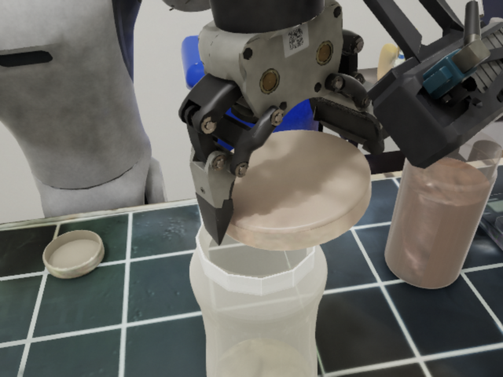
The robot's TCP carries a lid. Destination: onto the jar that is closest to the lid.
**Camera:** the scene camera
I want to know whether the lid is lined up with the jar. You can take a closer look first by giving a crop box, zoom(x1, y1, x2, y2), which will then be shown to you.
zoom(130, 40, 430, 340)
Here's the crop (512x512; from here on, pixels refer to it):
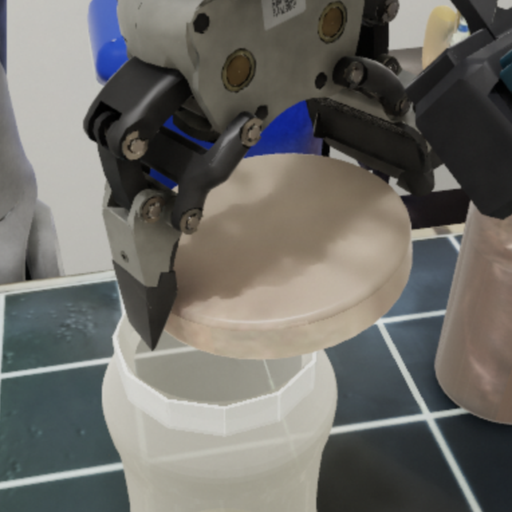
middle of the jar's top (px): (216, 330)
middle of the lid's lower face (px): (272, 262)
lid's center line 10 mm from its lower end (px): (269, 242)
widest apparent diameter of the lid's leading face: 271 px
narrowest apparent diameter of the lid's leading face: 175 px
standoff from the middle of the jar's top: 12.3 mm
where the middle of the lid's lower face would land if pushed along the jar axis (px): (271, 286)

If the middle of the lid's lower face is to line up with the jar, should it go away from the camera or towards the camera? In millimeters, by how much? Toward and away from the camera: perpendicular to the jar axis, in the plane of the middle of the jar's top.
26.1 mm towards
